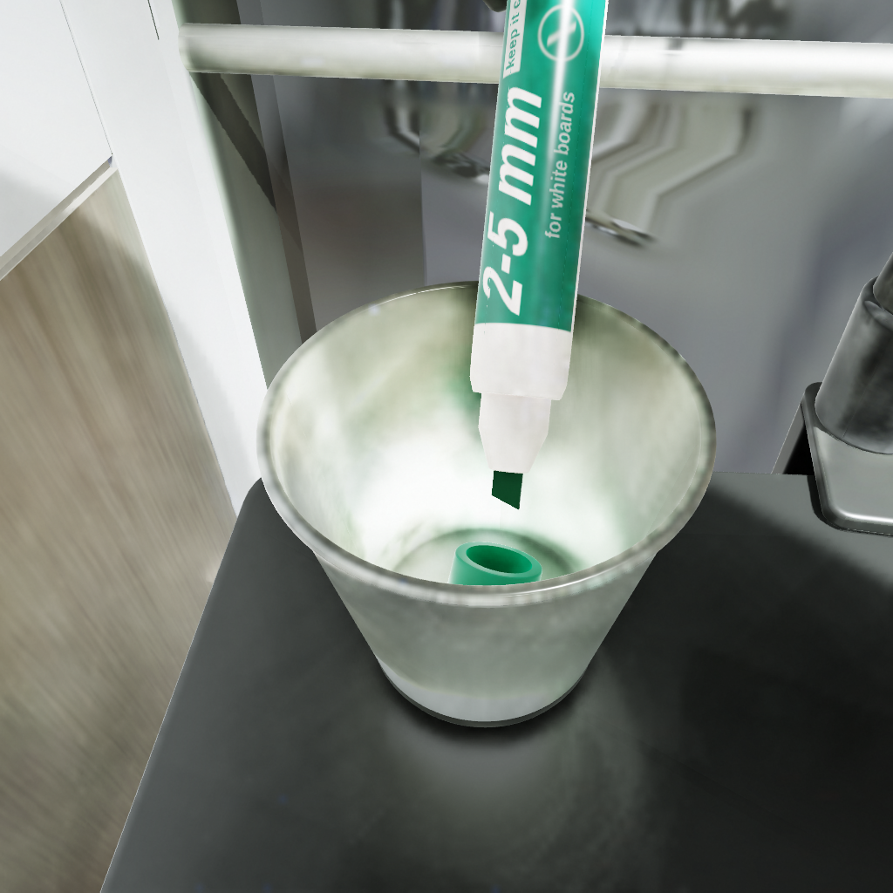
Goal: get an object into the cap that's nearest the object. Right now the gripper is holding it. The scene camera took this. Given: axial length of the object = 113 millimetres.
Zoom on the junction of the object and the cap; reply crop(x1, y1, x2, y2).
crop(380, 360, 720, 700)
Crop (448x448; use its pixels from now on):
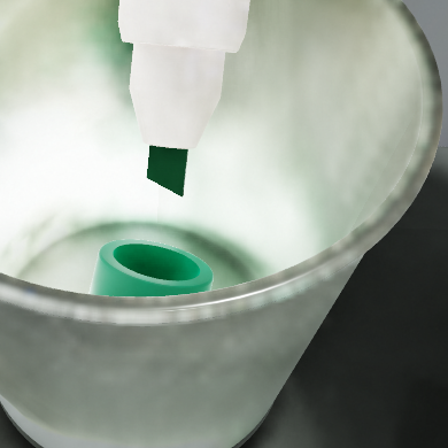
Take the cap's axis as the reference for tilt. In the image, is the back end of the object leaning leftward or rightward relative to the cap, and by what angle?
Leftward, 7°
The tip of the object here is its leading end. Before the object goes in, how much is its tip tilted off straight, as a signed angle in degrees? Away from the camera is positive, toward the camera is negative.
-9°
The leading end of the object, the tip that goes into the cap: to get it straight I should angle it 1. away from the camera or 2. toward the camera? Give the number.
1
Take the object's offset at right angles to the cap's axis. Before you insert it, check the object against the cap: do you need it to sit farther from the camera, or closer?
Farther
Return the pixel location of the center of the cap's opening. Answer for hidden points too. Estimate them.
(156, 261)
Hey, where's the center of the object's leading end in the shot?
(168, 194)
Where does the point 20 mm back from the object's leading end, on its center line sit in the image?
(184, 43)
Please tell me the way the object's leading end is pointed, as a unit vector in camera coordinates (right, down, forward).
[-0.10, 0.99, 0.06]
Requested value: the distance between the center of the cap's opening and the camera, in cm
13.9 cm
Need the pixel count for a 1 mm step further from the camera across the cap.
2.6
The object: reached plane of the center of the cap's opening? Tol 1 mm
no
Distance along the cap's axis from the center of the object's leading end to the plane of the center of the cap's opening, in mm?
11 mm
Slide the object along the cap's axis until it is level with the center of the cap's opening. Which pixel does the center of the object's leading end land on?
(151, 273)
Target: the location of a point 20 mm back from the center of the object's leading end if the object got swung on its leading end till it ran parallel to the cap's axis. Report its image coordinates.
(201, 47)
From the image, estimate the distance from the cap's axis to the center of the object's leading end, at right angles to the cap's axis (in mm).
5 mm
